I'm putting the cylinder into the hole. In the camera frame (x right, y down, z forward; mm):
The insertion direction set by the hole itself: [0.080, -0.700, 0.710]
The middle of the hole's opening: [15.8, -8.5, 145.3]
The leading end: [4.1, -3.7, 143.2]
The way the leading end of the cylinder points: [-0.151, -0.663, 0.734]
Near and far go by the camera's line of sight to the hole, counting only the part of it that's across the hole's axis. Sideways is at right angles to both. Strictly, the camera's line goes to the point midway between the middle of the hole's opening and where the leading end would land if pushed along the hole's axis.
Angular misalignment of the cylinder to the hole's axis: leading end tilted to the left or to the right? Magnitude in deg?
Left, 13 deg
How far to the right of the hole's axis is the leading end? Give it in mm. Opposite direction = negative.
-11
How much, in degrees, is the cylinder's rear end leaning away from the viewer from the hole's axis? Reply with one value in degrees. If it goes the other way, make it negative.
-2
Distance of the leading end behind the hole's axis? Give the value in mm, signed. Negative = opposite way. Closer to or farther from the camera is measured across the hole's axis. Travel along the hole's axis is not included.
2
